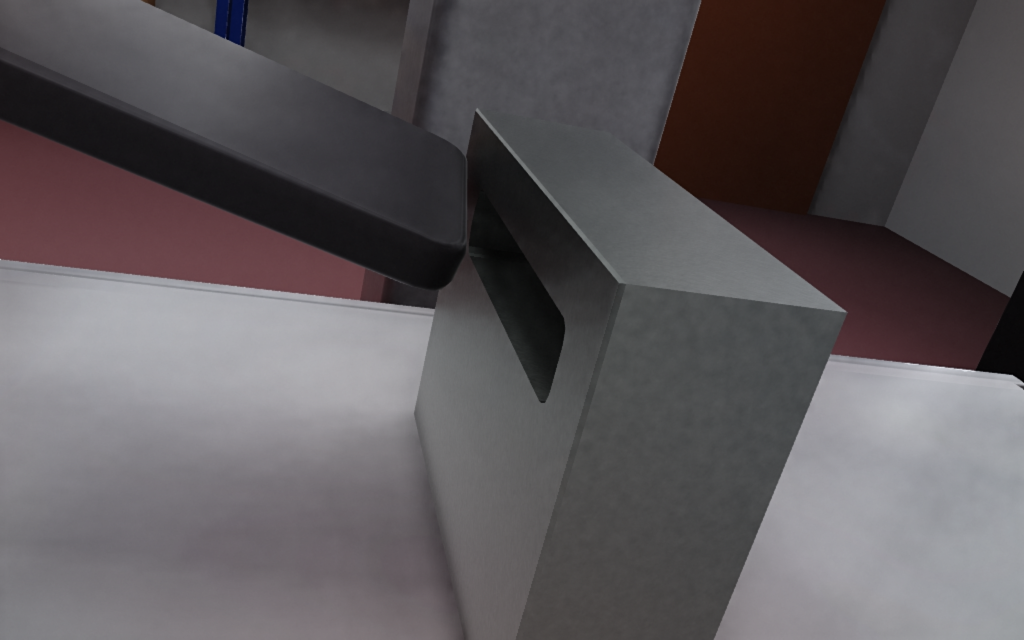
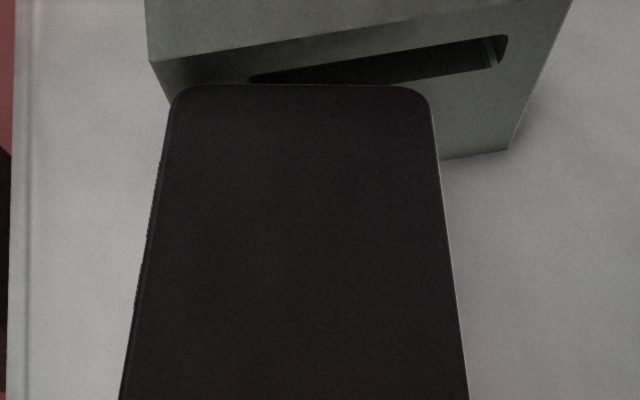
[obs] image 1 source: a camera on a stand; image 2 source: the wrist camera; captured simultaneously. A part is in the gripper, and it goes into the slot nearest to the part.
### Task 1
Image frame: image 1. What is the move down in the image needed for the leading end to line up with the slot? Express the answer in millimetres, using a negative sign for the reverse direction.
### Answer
12.6
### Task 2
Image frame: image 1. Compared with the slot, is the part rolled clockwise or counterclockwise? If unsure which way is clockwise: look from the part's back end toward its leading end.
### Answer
Clockwise
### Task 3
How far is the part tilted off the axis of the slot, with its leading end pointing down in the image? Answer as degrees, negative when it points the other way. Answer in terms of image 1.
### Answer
15
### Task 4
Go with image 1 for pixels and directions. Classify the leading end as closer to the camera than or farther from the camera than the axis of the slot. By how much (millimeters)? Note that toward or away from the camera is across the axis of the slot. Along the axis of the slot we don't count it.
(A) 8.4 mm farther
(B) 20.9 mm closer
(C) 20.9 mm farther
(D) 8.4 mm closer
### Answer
C
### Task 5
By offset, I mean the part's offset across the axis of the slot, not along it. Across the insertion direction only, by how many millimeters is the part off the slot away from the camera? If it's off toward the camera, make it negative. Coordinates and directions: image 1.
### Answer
+20.9 mm
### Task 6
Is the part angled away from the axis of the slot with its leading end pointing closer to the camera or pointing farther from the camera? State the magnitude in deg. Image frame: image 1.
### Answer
3° closer
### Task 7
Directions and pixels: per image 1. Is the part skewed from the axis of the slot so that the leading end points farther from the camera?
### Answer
No
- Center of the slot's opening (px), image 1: [506, 278]
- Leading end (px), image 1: [461, 215]
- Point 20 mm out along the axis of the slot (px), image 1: [414, 267]
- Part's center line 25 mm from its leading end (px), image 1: [361, 172]
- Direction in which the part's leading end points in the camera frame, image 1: [0.90, 0.37, 0.24]
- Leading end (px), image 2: [300, 94]
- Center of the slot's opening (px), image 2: [375, 71]
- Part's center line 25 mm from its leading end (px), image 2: [299, 159]
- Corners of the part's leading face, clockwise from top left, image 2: [188, 80], [412, 82], [408, 107], [192, 105]
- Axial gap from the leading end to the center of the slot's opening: 6.8 mm
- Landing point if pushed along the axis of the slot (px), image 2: [297, 75]
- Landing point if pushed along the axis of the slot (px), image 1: [489, 219]
